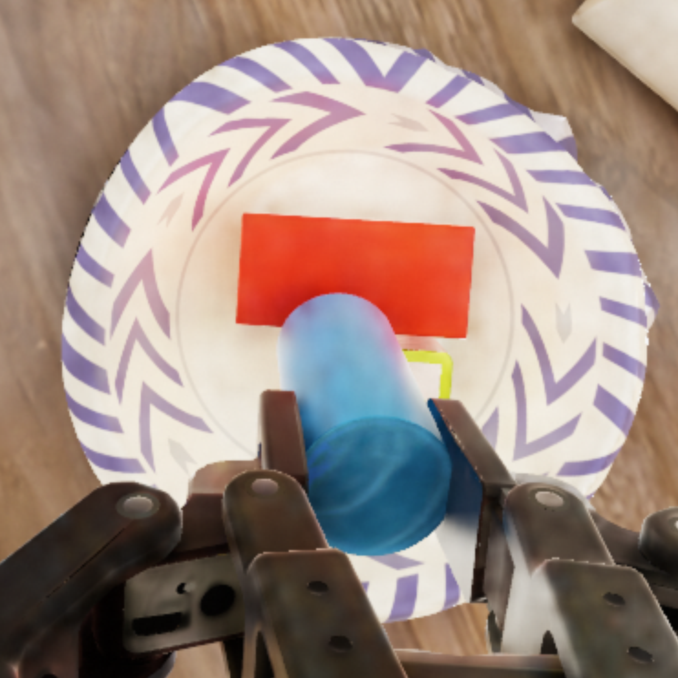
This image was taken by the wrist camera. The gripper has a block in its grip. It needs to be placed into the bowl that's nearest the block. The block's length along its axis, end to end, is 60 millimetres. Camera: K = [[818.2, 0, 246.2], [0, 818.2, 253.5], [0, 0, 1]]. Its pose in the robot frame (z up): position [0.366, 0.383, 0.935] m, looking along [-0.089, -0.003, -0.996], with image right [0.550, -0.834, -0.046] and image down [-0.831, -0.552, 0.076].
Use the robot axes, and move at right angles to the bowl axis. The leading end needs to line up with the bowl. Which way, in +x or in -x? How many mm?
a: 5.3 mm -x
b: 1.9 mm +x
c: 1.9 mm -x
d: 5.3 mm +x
b
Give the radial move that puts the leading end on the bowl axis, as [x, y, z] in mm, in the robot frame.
[1.9, -2.1, 0.0]
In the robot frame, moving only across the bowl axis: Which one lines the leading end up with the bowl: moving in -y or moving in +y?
-y
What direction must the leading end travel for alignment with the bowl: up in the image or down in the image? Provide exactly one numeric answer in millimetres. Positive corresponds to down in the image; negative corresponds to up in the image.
-0.4
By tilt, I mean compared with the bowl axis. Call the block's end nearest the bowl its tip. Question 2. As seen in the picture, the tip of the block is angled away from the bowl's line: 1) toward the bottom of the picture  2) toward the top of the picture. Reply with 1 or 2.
2
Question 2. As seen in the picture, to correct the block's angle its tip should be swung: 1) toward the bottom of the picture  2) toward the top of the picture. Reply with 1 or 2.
1
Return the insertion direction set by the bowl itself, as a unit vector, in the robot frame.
[0.00, 0.00, -1.00]
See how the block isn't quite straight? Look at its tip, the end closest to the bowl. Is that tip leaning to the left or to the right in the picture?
Left
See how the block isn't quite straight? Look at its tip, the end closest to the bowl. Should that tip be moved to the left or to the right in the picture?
Right
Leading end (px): (335, 347)
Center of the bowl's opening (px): (345, 342)
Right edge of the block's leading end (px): (394, 346)
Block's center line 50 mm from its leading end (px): (365, 458)
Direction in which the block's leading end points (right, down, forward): [-0.01, -0.31, 0.95]
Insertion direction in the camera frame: [0.05, -0.08, 1.00]
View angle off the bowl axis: 11°
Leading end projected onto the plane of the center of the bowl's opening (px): (334, 344)
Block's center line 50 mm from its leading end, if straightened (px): (352, 398)
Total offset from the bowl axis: 2.8 mm
